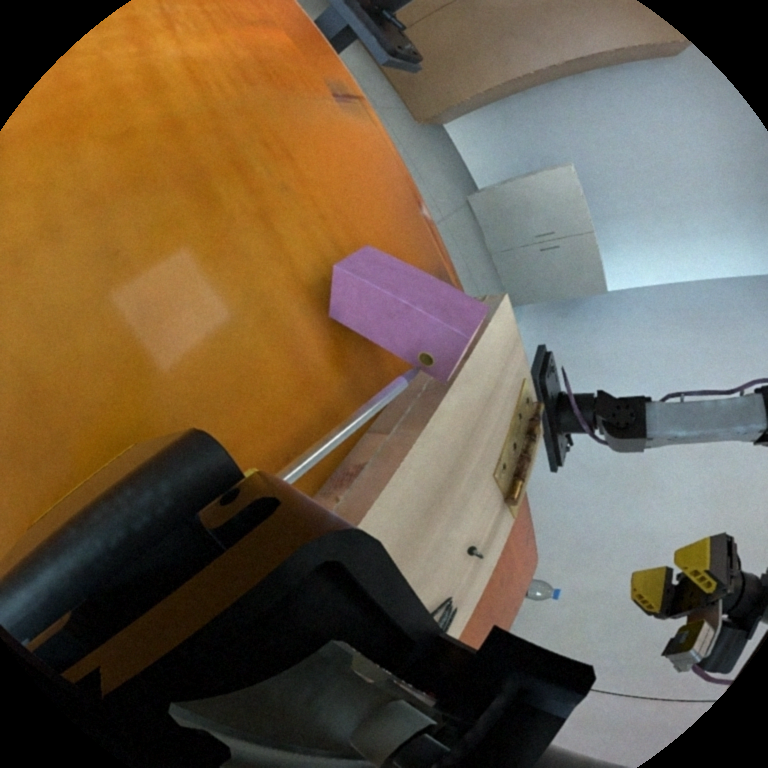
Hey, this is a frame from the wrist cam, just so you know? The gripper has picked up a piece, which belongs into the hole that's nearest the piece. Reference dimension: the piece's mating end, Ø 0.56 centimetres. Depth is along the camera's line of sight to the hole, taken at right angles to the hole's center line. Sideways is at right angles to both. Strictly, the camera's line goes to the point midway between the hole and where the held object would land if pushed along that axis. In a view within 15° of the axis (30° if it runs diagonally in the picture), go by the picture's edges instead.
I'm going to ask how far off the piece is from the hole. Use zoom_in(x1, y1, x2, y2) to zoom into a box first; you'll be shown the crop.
zoom_in(370, 320, 470, 420)
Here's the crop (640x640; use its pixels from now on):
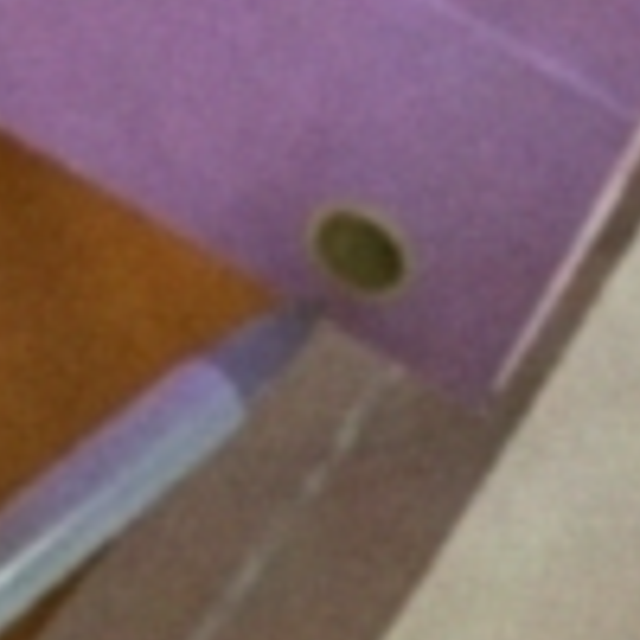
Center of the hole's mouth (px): (359, 252)
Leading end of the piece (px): (320, 304)
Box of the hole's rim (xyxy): [315, 211, 404, 292]
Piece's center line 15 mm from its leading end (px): (190, 412)
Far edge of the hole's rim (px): (339, 279)
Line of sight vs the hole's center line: 47 degrees
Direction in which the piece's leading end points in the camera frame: [0.64, -0.50, 0.58]
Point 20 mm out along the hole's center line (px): (221, 435)
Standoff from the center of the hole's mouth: 3 mm
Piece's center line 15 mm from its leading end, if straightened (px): (216, 440)
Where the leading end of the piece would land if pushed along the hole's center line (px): (339, 279)
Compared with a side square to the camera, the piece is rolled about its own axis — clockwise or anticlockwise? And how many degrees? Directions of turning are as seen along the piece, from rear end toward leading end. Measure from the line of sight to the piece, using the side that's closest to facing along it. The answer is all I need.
Anticlockwise, 7 degrees
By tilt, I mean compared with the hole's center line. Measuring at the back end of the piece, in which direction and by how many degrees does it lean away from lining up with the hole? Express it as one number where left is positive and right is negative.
+10°
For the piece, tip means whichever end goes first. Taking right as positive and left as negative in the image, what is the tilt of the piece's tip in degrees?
10°
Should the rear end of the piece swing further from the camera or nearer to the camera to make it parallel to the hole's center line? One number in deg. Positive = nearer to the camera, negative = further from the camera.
-2
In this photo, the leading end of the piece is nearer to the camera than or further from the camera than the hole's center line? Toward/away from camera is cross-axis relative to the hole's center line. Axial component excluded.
Further
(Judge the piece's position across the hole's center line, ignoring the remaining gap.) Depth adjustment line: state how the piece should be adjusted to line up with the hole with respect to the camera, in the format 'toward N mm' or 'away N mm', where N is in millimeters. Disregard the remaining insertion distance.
toward 4 mm
